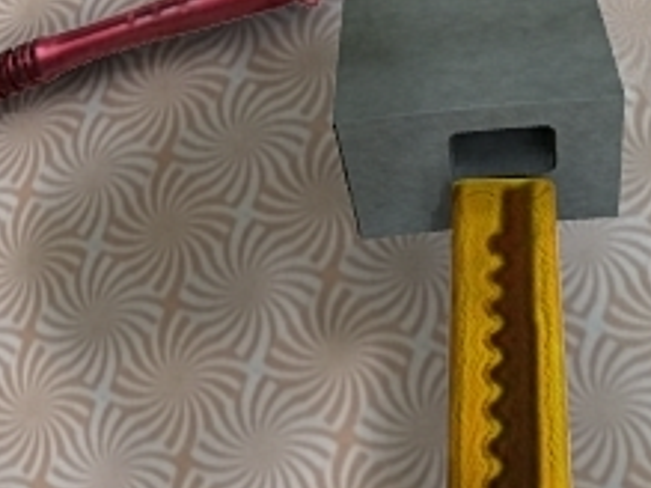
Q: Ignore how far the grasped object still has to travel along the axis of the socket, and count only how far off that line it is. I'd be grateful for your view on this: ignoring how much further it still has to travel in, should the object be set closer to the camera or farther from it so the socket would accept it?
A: closer

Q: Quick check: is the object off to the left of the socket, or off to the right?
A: It's off to the left.

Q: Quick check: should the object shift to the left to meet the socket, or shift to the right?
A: It should shift to the right.

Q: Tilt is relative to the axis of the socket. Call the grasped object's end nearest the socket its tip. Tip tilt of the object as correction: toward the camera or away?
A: As correction, the tip should be tilted 3° away from the camera.

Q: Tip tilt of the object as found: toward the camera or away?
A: As found, the tip is tilted 3° toward the camera.

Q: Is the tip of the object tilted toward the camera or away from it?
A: toward

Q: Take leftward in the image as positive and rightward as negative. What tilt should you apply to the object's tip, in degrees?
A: 4°
